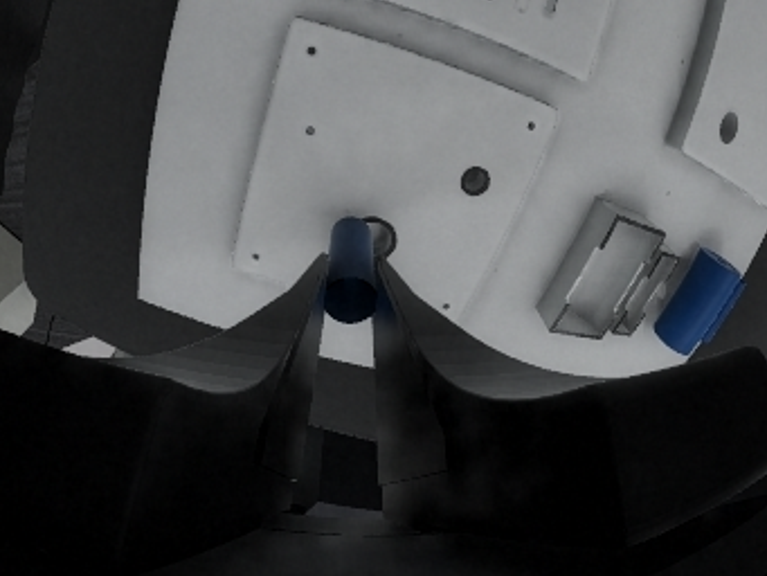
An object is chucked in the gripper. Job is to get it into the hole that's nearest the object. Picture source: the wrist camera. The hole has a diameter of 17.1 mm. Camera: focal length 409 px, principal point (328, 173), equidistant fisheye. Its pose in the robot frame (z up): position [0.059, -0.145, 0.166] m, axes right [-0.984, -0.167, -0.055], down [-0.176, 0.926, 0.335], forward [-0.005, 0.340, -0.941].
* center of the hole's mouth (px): (371, 240)
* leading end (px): (351, 235)
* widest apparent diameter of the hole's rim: 41 px
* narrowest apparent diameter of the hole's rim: 35 px
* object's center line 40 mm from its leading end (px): (350, 285)
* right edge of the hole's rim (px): (391, 239)
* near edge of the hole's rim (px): (370, 222)
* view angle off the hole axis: 29.2°
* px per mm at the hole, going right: 2.4
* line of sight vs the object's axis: 22.9°
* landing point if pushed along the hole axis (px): (351, 228)
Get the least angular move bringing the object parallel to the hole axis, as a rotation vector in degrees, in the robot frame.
[-5, -1, 0]
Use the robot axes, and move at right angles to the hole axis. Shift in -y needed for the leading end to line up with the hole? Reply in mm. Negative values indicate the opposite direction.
-4.1
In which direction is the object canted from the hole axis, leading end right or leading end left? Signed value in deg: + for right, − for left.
-0.3
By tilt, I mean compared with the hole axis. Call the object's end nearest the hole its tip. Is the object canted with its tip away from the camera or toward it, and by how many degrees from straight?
Tip away from the camera, 5.4°
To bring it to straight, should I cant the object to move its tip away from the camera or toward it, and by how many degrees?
Tip toward the camera, 5.4°
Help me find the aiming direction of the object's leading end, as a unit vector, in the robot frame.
[-0.02, 0.09, -1.00]
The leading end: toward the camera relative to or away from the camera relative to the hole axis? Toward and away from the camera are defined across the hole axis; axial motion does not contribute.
toward
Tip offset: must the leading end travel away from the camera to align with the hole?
yes
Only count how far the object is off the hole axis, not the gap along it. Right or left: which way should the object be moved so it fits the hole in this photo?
right
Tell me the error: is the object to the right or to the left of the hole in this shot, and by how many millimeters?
To the left, 8.1 millimeters
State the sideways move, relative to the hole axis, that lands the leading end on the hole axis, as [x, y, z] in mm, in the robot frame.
[-9.4, 4.1, 0.0]
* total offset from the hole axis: 10.2 mm
